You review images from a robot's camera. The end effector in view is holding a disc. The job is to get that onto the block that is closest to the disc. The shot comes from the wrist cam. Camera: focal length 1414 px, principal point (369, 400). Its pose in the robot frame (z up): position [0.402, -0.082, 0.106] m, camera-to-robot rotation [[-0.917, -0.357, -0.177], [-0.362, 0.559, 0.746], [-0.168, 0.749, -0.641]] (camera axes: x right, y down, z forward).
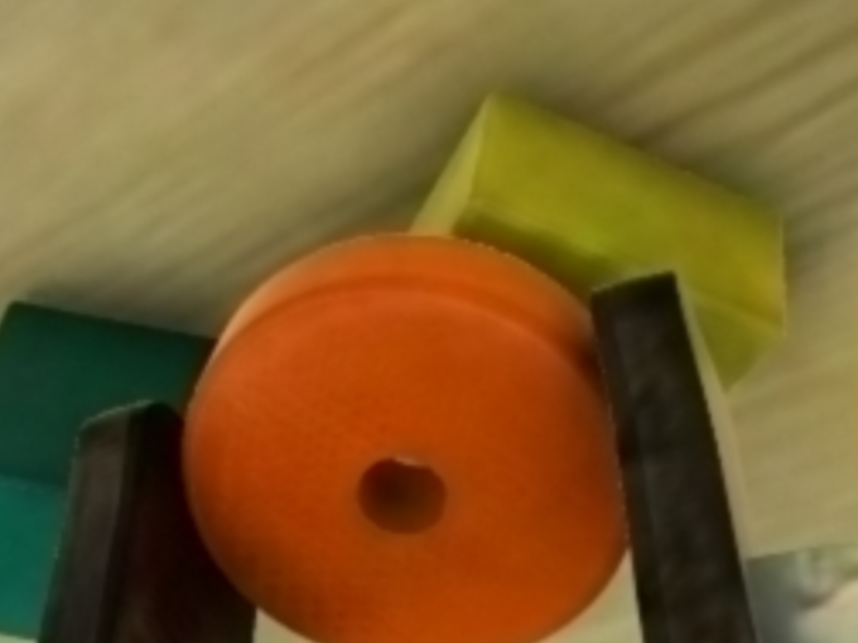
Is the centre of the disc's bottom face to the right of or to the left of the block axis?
left
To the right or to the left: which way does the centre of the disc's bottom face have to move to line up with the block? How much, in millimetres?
11 mm right
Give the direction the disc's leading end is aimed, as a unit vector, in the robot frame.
[-0.10, 0.31, -0.95]
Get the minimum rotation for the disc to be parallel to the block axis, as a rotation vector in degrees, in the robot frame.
[-18, -6, 0]
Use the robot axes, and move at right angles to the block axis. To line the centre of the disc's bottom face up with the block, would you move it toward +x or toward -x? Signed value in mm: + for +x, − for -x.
-12
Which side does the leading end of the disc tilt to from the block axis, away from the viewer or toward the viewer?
away
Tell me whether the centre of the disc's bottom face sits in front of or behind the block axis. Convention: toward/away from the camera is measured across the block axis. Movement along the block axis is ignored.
in front
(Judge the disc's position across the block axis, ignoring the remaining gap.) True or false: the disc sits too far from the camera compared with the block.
False
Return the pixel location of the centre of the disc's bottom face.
(419, 428)
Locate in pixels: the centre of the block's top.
(550, 377)
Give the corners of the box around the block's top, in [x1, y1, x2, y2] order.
[339, 201, 792, 518]
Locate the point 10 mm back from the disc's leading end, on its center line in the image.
(404, 492)
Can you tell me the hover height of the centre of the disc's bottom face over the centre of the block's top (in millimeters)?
12
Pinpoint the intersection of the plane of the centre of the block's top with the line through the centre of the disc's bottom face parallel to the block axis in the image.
(438, 324)
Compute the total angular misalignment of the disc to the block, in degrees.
19
